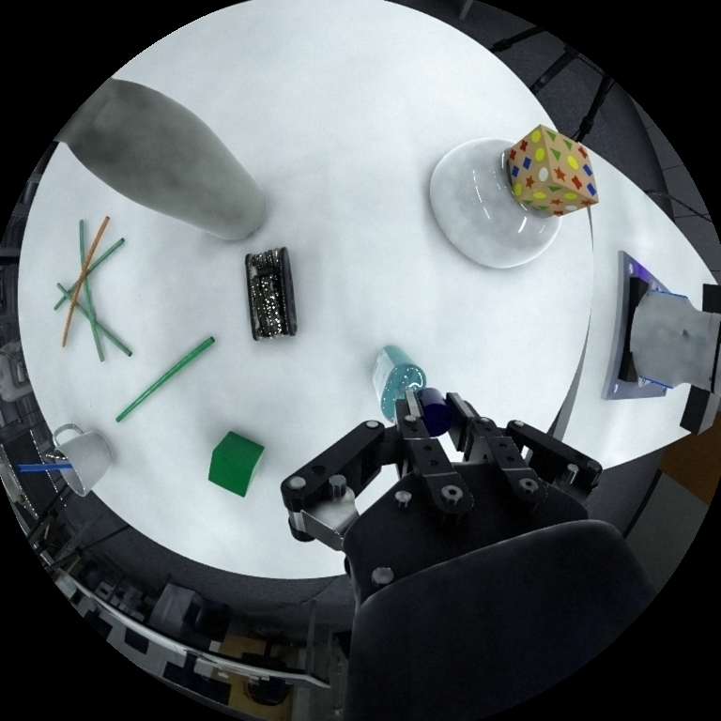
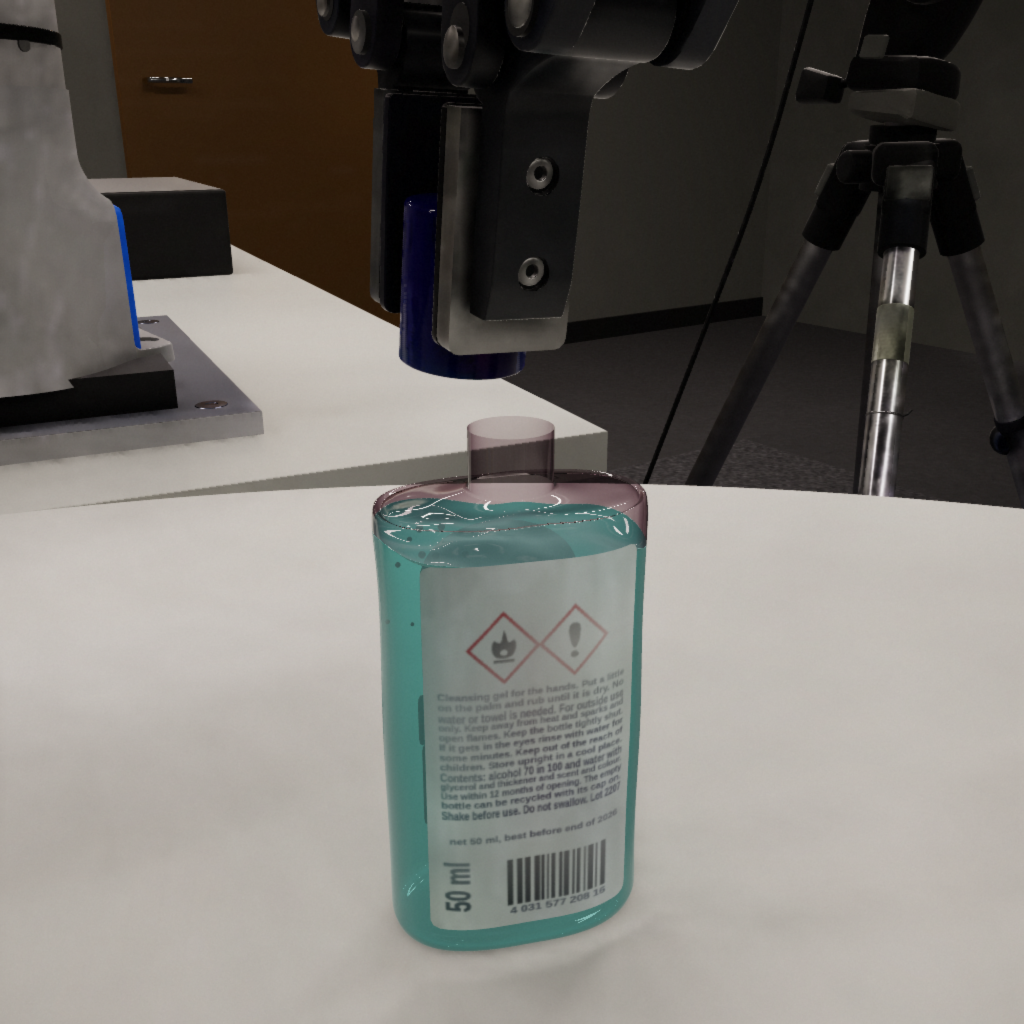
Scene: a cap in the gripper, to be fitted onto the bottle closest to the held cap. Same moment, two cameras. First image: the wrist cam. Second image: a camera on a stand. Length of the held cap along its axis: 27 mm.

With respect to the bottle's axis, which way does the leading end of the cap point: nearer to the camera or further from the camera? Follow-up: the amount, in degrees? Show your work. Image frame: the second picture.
Leading end at [461, 360]
10 mm back along its center line: [466, 304]
If it were straight, that would be at [460, 303]
The difference has a component of 0.8 px nearer to the camera
At about 0.92 px/mm, that's 0.8 / 0.92 = 0.9 mm
Its back end leans asin(0.9 / 10) = 5° that way, so its leading end points further from the camera
Answer: 5° further

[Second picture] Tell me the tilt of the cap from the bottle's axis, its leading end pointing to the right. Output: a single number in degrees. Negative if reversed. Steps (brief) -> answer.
Leading end at [461, 360]
10 mm back along its center line: [466, 304]
If it were straight, that would be at [460, 303]
The difference has a component of 5.9 px to the right
At about 5.81 px/mm, that's 5.9 / 5.81 = 1.0 mm
Its back end leans asin(1.0 / 10) = 6° that way, so its leading end points to the left
Answer: -6

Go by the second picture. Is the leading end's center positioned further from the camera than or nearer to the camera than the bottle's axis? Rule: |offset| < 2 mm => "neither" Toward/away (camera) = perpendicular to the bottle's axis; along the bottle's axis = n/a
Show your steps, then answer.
The second picture: leading end at [461, 360], bottle at [512, 485]
The first picture: leading end at [428, 402], bottle at [404, 396]
Let g be the gap along the axis, d the offset away from the second picture's camera, and s the offset to the right in the second picture
s ≈ -8.5 mm
In the second picture it looks 22.0 mm out along the axis: 0.95 g + 0.32 d + 0.01 s = 22.0
In the first picture it looks 10.9 mm out along the axis: 0.4 g + 0.77 d + 0.5 s = 10.9
Solving: g = 20.1 mm, d = 9.2 mm
Answer: Further

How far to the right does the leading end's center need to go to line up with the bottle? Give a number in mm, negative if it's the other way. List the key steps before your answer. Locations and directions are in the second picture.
Leading end at [461, 360], bottle at [512, 485]
Gap along the axis ≈ 20.3 mm
Pushed straight on, it lands at [464, 470]
Its miss has a component of 47.6 px to the left
Scale that way ≈ 5.6 px/mm
Offset = 47.6 / 5.6 = 8.5 mm
Answer: 8.5

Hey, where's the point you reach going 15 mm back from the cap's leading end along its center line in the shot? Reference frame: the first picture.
[431, 412]

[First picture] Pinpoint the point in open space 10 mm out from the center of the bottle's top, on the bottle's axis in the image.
[407, 401]

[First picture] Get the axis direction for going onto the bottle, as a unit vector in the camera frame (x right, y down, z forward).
[-0.03, -0.22, 0.97]

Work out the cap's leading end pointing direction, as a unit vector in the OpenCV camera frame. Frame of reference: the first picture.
[0.09, -0.27, 0.96]

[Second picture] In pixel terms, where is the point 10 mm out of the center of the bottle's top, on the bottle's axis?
[511, 430]

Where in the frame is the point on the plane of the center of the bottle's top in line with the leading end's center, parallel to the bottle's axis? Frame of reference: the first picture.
[420, 392]
